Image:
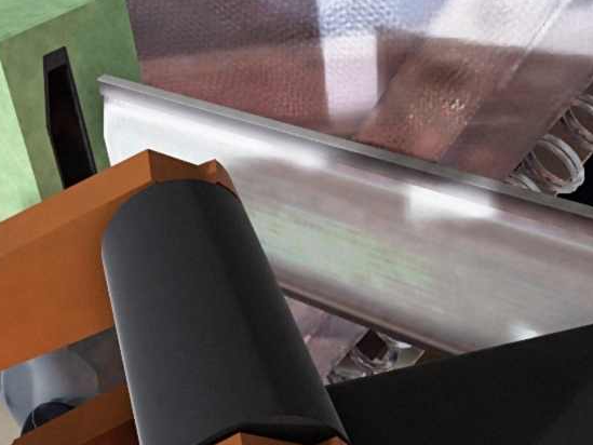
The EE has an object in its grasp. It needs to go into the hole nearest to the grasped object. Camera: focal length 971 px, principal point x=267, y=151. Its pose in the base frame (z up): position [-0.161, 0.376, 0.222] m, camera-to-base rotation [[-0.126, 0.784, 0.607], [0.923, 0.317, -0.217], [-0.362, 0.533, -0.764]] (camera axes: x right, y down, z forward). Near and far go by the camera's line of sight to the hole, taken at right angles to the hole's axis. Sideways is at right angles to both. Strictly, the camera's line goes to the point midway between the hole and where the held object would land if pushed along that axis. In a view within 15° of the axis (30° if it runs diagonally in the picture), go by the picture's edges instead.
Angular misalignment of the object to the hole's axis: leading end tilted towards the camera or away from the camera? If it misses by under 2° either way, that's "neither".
towards
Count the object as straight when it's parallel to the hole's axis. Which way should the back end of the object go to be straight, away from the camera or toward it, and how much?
Toward the camera, 6 degrees.
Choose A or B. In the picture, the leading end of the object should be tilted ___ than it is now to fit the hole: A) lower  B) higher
B
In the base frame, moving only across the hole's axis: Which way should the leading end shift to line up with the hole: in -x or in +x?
+x
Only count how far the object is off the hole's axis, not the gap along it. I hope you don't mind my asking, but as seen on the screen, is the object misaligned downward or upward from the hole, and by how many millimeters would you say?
Upward, 3 mm
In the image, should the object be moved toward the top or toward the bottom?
Bottom
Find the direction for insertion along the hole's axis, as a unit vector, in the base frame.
[0.25, -0.88, -0.40]
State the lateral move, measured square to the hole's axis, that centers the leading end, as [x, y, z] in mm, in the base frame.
[3.8, 1.1, 0.0]
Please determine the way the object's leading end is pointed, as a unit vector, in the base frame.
[0.25, -0.93, -0.26]
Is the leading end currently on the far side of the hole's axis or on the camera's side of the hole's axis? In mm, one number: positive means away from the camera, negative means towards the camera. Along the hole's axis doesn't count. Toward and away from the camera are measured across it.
-3
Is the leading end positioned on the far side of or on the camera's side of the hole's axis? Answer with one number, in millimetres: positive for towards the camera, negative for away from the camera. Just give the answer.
3
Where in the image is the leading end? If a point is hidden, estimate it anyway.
x=117, y=163
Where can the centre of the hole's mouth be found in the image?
x=74, y=157
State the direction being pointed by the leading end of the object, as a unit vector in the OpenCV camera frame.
[-0.80, -0.24, 0.56]
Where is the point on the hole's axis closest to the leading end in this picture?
x=122, y=183
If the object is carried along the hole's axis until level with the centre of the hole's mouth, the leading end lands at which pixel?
x=69, y=138
